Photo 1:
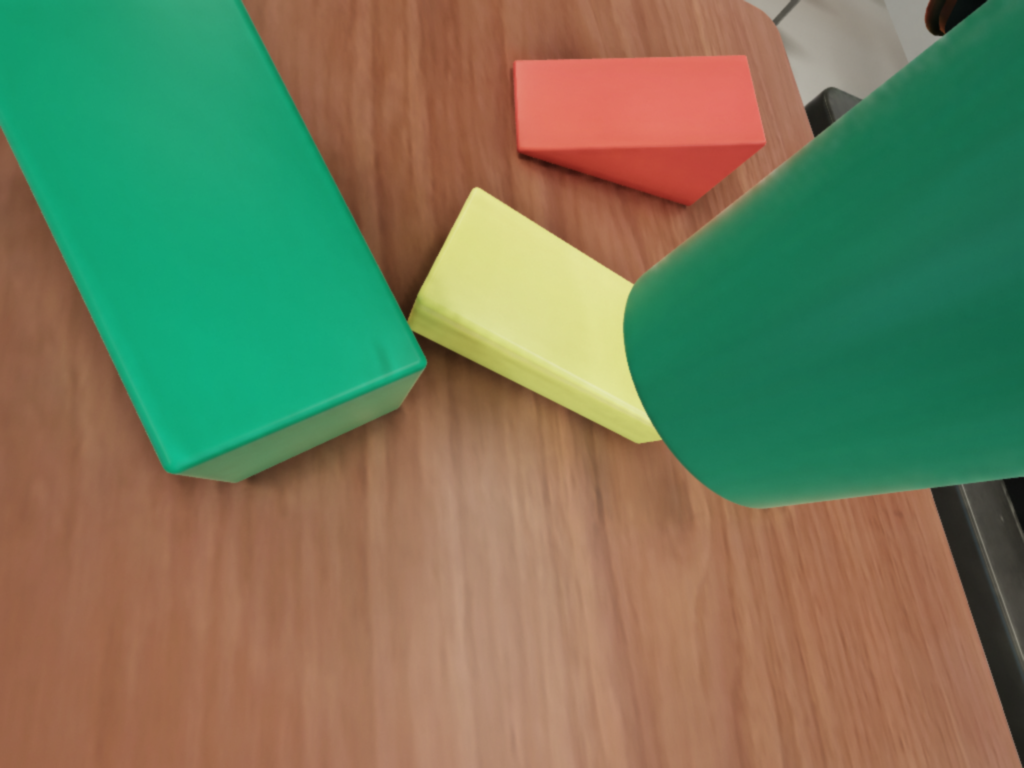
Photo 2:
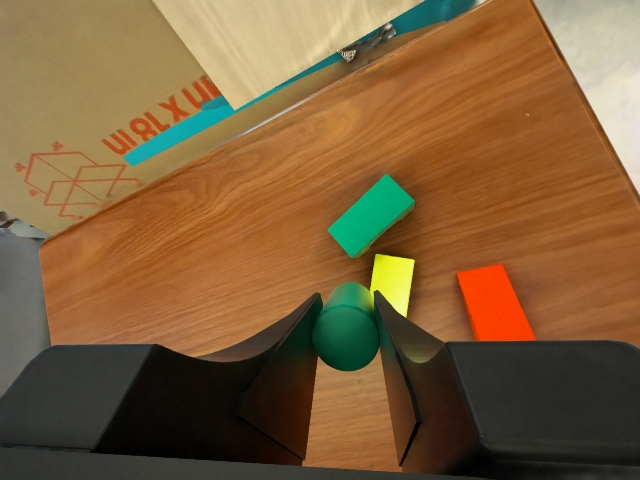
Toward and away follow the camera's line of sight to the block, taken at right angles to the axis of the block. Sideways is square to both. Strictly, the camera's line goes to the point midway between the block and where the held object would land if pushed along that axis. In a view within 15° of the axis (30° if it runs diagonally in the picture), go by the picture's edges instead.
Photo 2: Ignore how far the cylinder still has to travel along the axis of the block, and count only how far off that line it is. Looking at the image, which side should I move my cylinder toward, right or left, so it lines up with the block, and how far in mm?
Right, 22.0 mm
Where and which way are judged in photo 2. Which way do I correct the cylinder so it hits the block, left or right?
right
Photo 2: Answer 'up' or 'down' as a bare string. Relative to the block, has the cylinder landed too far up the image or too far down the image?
down
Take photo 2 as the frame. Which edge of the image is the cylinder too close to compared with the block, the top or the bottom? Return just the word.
bottom
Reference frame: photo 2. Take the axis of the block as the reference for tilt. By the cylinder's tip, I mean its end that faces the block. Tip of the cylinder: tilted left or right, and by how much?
Left by 9.7°
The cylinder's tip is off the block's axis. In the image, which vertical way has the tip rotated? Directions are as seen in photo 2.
Up
